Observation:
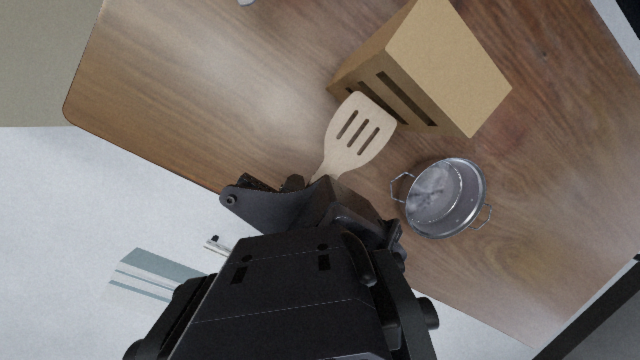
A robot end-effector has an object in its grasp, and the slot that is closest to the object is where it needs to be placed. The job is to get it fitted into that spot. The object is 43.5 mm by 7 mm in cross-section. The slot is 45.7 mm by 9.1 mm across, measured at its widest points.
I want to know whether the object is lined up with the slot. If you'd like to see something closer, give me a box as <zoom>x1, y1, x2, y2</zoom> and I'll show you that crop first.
<zoom>290, 70, 450, 230</zoom>
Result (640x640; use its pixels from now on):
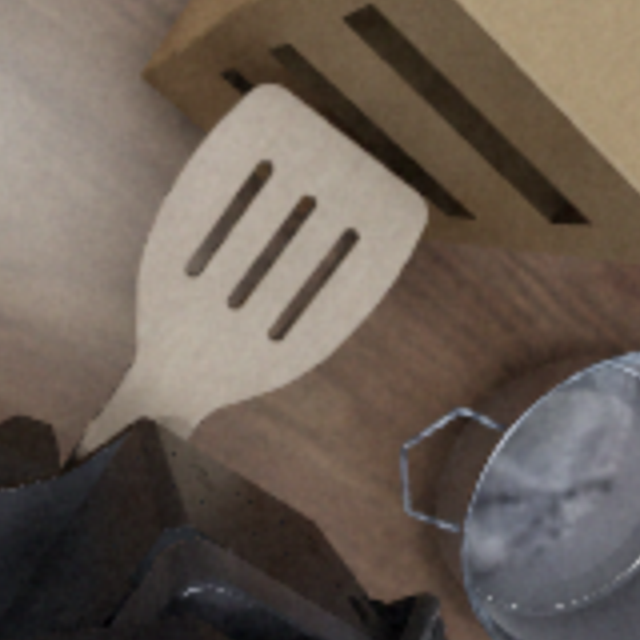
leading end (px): [349, 140]
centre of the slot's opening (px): [374, 137]
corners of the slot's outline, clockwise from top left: [267, 51], [288, 42], [477, 218], [447, 217]
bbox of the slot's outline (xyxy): [267, 42, 477, 218]
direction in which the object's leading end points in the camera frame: [0.57, -0.77, -0.27]
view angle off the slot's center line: 72 degrees
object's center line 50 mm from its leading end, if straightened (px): [183, 367]
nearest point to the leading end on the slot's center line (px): [370, 142]
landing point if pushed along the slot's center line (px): [352, 135]

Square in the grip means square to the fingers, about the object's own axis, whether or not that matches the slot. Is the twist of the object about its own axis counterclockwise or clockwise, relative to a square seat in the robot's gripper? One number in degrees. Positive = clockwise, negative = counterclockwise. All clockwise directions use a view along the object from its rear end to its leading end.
-7

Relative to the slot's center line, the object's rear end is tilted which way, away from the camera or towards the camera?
away

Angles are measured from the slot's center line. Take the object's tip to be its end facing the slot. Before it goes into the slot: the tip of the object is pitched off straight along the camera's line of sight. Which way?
Toward the lens

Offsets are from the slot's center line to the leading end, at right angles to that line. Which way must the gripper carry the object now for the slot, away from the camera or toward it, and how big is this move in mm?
Toward the camera, 5.8 mm.

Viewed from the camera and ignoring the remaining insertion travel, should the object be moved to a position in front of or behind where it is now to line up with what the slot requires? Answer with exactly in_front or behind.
in_front

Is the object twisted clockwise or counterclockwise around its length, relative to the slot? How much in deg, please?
counterclockwise, 13 degrees
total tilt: 7 degrees
